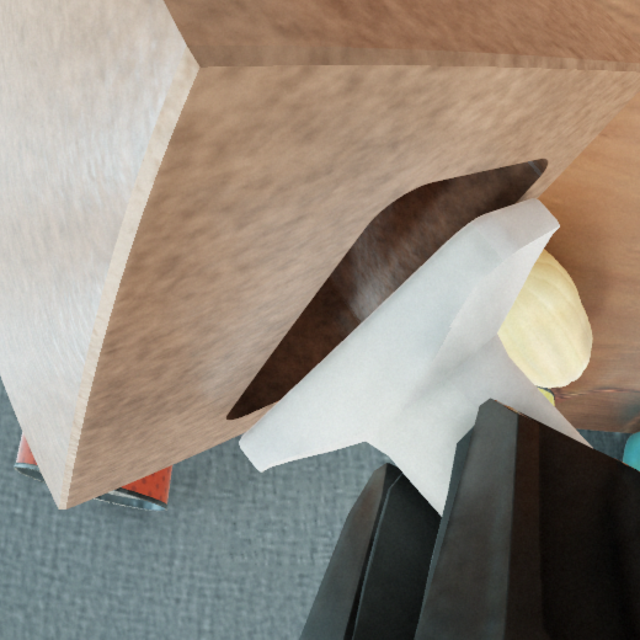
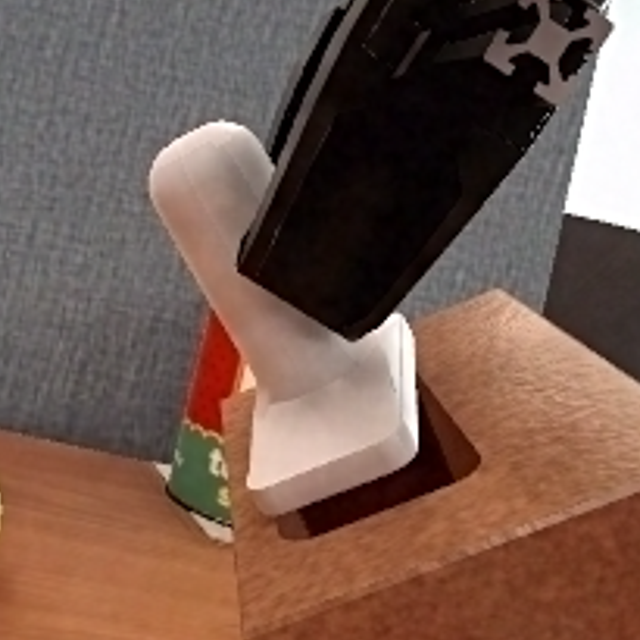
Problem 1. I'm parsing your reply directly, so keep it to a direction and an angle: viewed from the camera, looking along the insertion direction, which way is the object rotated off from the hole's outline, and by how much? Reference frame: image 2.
clockwise 14.2°
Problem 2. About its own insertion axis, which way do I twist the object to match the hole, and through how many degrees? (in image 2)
Counterclockwise, through 14.2 degrees.
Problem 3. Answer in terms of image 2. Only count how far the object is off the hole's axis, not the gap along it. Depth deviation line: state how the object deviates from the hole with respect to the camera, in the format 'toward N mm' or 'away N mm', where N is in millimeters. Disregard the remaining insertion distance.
away 0.6 mm
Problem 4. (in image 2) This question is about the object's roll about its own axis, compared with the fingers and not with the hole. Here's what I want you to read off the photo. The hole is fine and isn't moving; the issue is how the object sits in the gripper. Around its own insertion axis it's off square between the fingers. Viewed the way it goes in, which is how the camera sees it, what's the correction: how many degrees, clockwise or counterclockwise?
15.8 degrees counterclockwise
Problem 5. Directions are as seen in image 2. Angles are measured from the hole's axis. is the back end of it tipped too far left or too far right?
left
